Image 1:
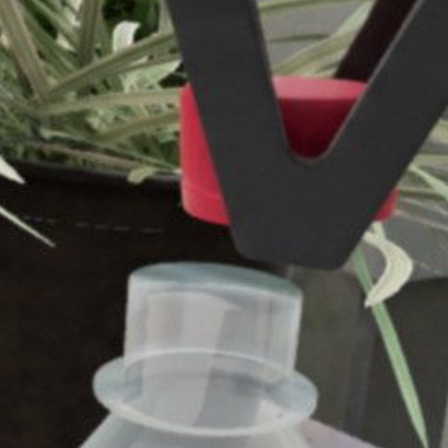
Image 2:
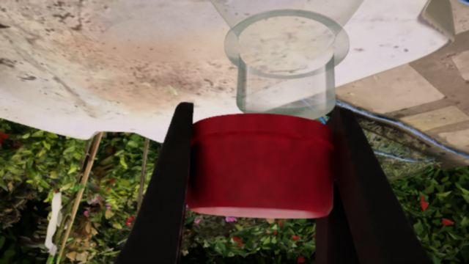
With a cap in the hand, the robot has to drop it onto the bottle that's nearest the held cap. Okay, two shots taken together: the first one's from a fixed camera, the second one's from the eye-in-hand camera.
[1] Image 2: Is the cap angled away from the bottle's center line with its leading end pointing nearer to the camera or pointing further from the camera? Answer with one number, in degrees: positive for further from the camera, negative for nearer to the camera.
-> -6.8

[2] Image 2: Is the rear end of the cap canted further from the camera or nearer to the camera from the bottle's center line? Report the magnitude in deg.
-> Further, 6.8 deg

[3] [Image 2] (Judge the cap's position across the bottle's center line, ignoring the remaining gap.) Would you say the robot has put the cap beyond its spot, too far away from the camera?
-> No

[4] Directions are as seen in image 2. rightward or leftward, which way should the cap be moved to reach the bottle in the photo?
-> rightward

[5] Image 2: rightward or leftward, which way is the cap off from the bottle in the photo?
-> leftward

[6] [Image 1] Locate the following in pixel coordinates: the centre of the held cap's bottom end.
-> [291, 206]

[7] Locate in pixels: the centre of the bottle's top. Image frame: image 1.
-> [218, 285]

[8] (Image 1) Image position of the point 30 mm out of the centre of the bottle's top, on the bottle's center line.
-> [236, 78]

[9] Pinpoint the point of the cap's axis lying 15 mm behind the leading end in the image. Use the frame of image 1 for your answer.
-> [290, 106]

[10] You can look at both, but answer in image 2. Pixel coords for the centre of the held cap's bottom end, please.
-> [260, 133]

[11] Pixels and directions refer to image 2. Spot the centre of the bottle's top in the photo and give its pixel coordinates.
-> [285, 104]

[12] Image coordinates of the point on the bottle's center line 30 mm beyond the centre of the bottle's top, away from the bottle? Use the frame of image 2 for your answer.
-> [283, 223]

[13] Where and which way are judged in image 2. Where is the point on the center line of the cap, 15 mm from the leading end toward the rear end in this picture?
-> [258, 200]

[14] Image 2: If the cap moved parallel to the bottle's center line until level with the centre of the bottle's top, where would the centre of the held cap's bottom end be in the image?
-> [262, 85]

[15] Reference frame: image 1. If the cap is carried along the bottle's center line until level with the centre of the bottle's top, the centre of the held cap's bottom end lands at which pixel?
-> [283, 280]
